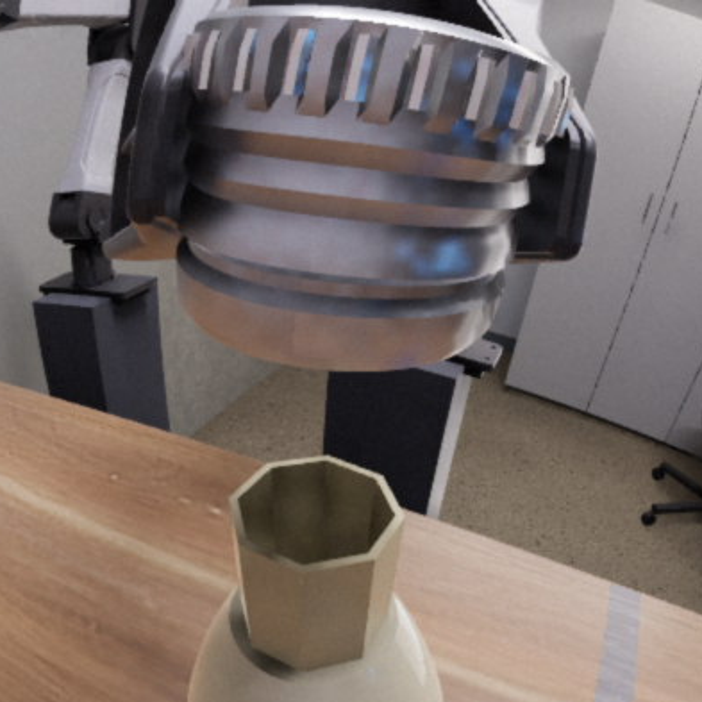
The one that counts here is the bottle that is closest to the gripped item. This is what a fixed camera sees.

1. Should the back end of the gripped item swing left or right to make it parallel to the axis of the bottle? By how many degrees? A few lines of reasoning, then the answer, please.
Lower end at (336,293)
20 mm back along its center line: (369,111)
If it were straight, that would be at (362,109)
The difference has a component of 6.5 px right
At about 10.86 px/mm, that's 6.5 / 10.86 = 0.6 mm
Its back end leans asin(0.6 / 20) = 2° that way, so its lower end points left
=> 2° left
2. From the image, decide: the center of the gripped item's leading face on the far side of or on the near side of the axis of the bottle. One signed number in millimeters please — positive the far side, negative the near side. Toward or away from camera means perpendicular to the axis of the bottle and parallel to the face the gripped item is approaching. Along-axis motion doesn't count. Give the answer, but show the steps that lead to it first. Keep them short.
Lower end at (336,293), bottle at (315,506)
Gap along the axis ≈ 36.1 mm
Pushed straight on, it lands at (318,538)
Its miss has a component of 32.2 px to the near side
Scale that way ≈ 4.46 px/mm
Offset = 32.2 / 4.46 = 7.2 mm
=> -7.2
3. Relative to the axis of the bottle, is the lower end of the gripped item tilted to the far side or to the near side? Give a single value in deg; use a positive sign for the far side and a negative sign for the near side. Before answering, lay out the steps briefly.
If it were straight, the gripped item would be seen about 72° from end-on
It's seen about 65° from end-on
Its back end leans 72 - 65 = 7° to the near side, so its lower end points to the far side
=> +7
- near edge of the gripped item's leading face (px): (328,376)
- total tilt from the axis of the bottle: 7°
